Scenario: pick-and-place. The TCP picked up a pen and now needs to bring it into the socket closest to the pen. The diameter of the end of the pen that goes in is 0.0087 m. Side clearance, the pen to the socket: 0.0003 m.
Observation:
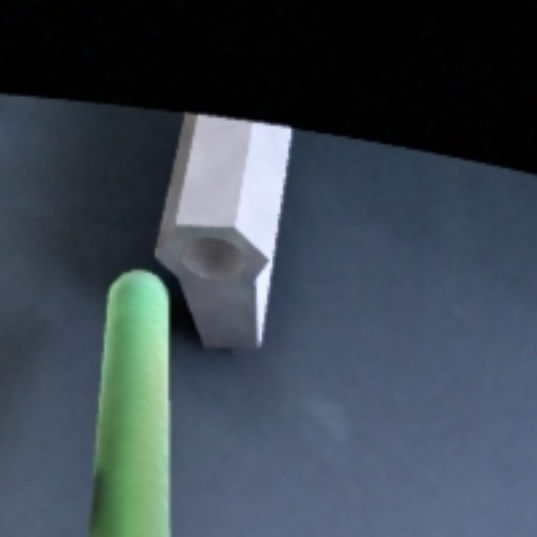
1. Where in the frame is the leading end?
[138, 288]
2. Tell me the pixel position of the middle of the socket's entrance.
[212, 258]
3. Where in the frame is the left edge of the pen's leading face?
[111, 284]
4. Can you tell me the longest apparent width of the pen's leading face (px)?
55 px
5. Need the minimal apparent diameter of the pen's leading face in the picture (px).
44 px
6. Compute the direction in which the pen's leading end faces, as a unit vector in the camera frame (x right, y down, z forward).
[0.01, -0.47, 0.88]
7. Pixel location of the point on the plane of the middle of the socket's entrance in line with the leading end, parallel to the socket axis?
[148, 244]
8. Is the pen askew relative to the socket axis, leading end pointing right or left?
Left
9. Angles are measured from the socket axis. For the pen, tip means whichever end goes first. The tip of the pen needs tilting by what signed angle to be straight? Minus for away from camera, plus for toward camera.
+17°
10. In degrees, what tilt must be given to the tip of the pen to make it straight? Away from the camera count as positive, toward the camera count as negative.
-17°
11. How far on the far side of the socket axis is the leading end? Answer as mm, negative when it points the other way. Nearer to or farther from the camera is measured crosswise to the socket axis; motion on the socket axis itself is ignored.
-0.1
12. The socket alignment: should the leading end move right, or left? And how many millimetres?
Right, 9.1 mm
